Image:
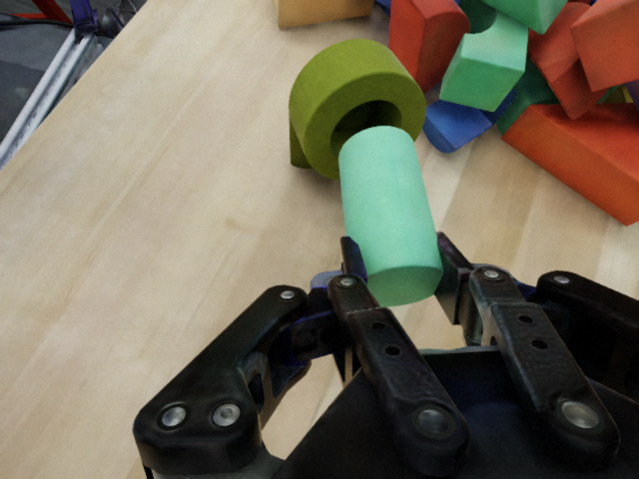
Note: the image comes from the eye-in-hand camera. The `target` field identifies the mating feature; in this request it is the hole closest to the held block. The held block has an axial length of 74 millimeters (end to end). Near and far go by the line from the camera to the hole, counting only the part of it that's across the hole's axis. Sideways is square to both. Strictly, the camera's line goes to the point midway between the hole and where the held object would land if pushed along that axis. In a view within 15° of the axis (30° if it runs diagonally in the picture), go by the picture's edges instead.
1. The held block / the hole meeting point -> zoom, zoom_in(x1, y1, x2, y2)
zoom_in(230, 10, 540, 320)
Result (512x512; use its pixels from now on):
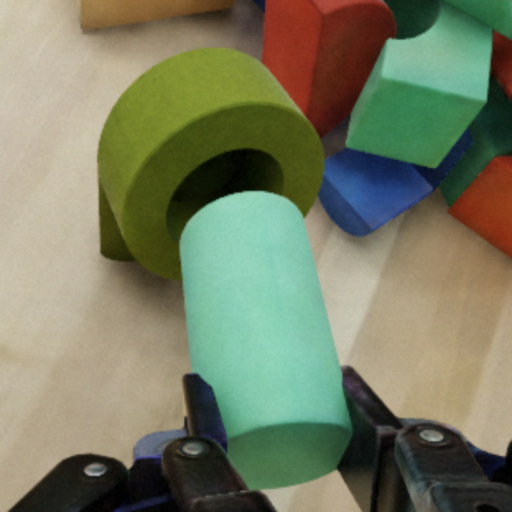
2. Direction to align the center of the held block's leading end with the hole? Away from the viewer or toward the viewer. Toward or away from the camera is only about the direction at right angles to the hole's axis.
away
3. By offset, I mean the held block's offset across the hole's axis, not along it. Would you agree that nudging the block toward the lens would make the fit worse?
Yes
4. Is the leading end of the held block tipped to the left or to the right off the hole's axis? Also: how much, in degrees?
right, 14°
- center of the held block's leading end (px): [241, 237]
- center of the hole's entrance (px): [225, 203]
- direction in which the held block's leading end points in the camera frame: [-0.04, -0.84, 0.55]
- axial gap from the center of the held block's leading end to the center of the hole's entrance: 18.7 mm
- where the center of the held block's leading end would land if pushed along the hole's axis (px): [219, 198]
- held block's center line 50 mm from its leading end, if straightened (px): [313, 364]
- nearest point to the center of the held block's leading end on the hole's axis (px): [247, 242]
